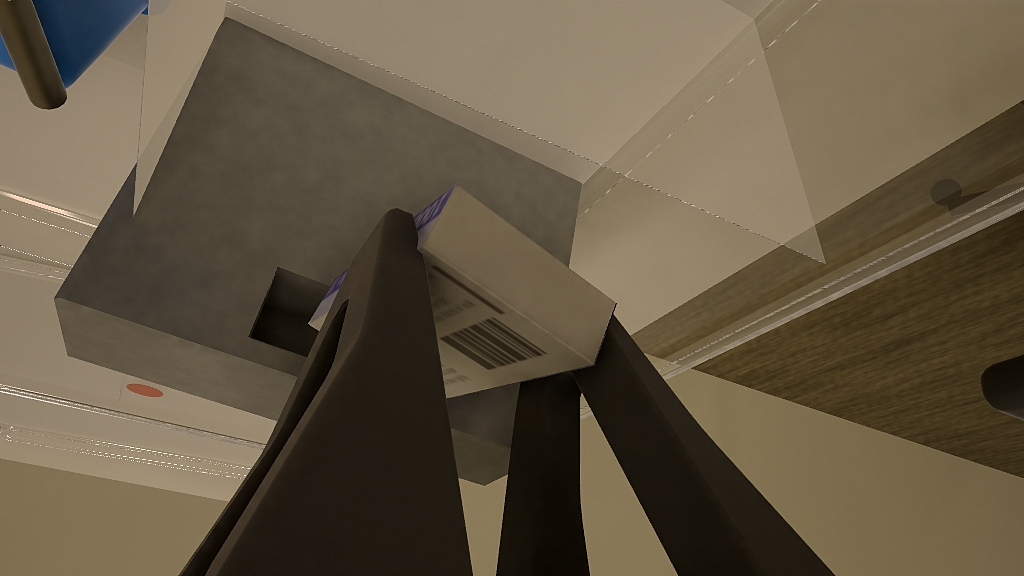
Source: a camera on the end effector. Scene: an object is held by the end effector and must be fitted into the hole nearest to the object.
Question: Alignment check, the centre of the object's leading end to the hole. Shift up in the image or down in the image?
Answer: Up

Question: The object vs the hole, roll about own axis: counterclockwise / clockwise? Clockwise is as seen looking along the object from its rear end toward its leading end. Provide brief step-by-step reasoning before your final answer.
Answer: Across its leading end, its midline runs from (321, 301) to (446, 378)
Matched to the hole, that would run from (316, 311) to (450, 368)
So it's rolled about 9° clockwise
So: Clockwise

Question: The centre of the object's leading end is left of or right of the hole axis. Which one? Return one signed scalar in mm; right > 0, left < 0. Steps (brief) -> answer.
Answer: Leading end at (386, 341), hole at (349, 331)
Gap along the axis ≈ 3.5 mm
Pushed straight in, it lands at (381, 347)
Its miss has a component of 33.4 px right
Scale that way ≈ 4.9 px/mm
Offset = 33.4 / 4.9 = 6.8 mm
So: 6.8

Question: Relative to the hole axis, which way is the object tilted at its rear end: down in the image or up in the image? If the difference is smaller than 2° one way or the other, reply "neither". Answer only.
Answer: Down

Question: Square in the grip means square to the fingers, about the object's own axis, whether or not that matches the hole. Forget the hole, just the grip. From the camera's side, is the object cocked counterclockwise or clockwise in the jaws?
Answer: clockwise

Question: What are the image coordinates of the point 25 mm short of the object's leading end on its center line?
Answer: (440, 316)
